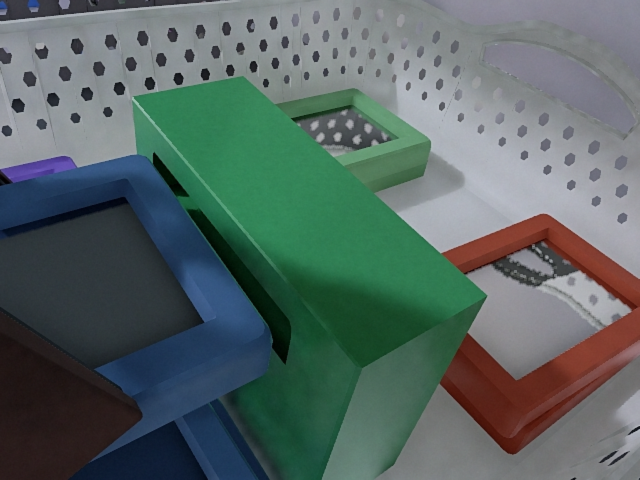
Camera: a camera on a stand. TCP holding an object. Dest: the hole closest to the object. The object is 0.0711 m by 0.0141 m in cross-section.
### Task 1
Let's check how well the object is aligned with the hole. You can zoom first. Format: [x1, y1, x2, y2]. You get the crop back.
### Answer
[0, 70, 390, 460]
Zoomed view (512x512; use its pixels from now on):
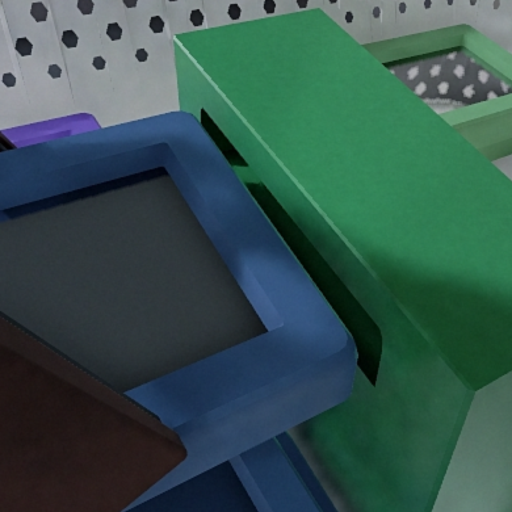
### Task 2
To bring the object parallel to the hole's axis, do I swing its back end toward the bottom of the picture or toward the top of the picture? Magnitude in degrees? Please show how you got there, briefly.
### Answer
Leading end at (267, 234)
30 mm back along its center line: (107, 289)
If it were straight, that would be at (108, 290)
The difference has a component of 1.6 px toward the top of the picture
At about 5.82 px/mm, that's 1.6 / 5.82 = 0.3 mm
Its back end leans asin(0.3 / 30) = 1° that way, so its leading end points toward the bottom of the picture
Final answer: Down, 1°
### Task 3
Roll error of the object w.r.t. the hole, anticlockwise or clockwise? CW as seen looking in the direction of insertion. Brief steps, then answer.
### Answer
Across its leading end, its midline runs from (193, 129) to (362, 370)
Matched to the hole, that would run from (194, 133) to (362, 367)
So it's rolled about 2° clockwise
Final answer: Clockwise
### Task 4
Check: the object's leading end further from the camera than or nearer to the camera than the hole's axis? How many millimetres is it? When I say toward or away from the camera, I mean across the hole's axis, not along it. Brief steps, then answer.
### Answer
Leading end at (267, 234), hole at (278, 231)
Gap along the axis ≈ 3.4 mm
Pushed straight in, it lands at (282, 228)
Its miss has a component of 5.0 px nearer to the camera
Scale that way ≈ 1.81 px/mm
Offset = 5.0 / 1.81 = 2.8 mm
Final answer: Nearer, 2.8 mm
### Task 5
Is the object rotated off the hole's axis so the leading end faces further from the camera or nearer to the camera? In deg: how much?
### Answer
Nearer, 1°
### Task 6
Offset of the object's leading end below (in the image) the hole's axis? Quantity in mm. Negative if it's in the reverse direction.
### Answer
-0.4
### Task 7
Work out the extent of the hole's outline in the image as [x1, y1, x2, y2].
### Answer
[199, 103, 385, 388]
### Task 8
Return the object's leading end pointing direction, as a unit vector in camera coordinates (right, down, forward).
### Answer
[0.81, -0.31, 0.50]
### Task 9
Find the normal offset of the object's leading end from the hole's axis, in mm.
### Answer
2.8 mm
